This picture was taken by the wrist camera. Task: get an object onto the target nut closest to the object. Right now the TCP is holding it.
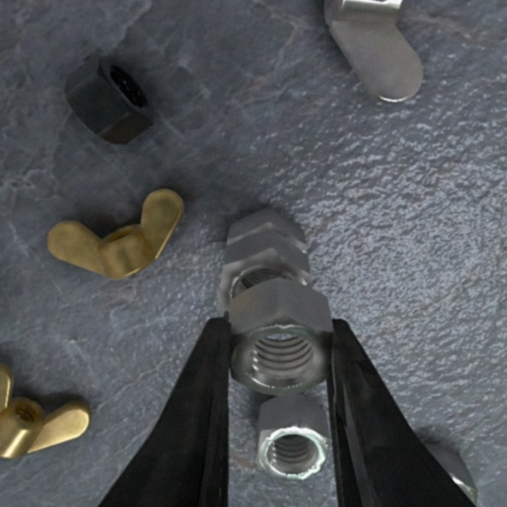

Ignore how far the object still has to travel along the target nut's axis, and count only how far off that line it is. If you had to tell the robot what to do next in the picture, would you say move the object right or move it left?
I'd say move it left.

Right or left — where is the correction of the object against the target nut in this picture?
Left

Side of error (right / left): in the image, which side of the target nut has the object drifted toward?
Right

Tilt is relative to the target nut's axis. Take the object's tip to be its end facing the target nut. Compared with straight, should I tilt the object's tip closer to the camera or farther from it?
Farther from the camera.

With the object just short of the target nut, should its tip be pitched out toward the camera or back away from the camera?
Back away from the camera

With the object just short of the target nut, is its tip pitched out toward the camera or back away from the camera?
Out toward the camera

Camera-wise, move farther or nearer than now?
Nearer

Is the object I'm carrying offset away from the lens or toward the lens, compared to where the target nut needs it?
It's offset away from the lens.

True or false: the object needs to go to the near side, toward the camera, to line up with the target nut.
True
